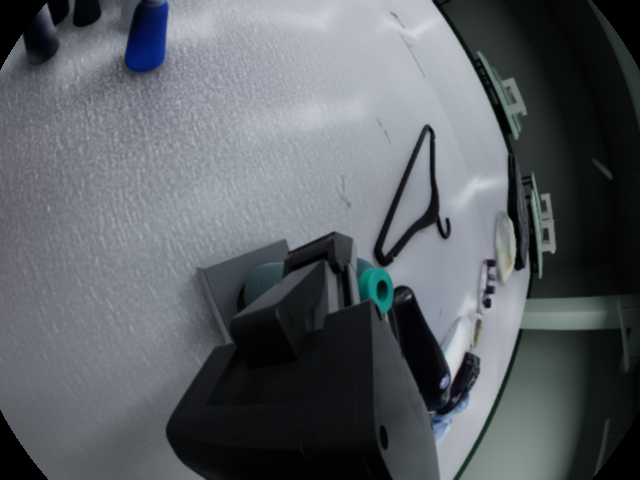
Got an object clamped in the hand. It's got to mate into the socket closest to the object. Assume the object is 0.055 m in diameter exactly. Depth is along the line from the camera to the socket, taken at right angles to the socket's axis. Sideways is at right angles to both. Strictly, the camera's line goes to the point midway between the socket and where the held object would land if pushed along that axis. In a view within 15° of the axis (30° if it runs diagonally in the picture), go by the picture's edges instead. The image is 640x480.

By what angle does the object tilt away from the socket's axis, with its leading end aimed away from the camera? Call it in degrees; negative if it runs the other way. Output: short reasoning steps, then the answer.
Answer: Leading end at (270, 294)
50 mm back along its center line: (308, 294)
If it were straight, that would be at (300, 301)
The difference has a component of 6.3 px away from the camera
At about 1.18 px/mm, that's 6.3 / 1.18 = 5.3 mm
Its rear end leans asin(5.3 / 50) = 6° that way, so its leading end points toward the camera
Answer: -6
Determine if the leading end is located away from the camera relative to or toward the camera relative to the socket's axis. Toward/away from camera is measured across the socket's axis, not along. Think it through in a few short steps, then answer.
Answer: Leading end at (270, 294), socket at (267, 304)
Gap along the axis ≈ 10.1 mm
Pushed straight in, it lands at (266, 293)
Its miss has a component of 4.2 px toward the camera
Scale that way ≈ 1.0 px/mm
Offset = 4.2 / 1.0 = 4.2 mm
Answer: Toward
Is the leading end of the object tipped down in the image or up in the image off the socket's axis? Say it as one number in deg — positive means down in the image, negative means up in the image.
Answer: 8
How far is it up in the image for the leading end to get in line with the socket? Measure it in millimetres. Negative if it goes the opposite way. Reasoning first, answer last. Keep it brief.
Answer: Leading end at (270, 294), socket at (267, 304)
Gap along the axis ≈ 10.1 mm
Pushed straight in, it lands at (266, 293)
Its miss has a component of 10.1 px up in the image
Scale that way ≈ 1.09 px/mm
Offset = 10.1 / 1.09 = 9.3 mm
Answer: -9.3
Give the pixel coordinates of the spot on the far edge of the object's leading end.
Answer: (294, 302)
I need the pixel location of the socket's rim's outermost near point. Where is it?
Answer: (238, 296)
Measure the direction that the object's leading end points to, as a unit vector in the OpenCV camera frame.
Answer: [-0.69, 0.18, 0.70]
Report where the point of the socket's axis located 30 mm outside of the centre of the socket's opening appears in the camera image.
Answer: (282, 309)
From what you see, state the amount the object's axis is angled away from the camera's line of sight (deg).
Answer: 33°
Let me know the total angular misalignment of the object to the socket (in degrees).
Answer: 10°
